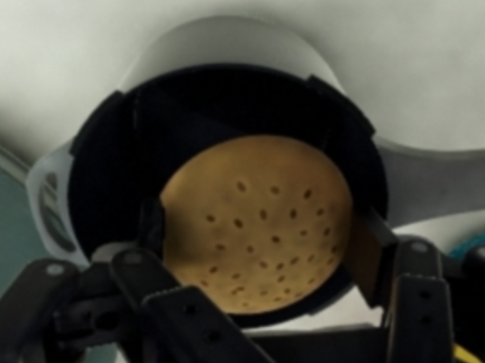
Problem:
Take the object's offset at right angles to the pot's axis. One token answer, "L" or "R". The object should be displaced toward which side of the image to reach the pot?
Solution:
L

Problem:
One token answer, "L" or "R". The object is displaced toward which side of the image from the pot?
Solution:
R

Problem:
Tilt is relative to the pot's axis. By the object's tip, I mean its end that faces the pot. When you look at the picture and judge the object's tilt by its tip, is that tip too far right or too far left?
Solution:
The tip is too far left.

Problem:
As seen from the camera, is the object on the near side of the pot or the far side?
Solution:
near

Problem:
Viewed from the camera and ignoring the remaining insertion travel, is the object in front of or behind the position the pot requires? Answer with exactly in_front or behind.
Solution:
in_front
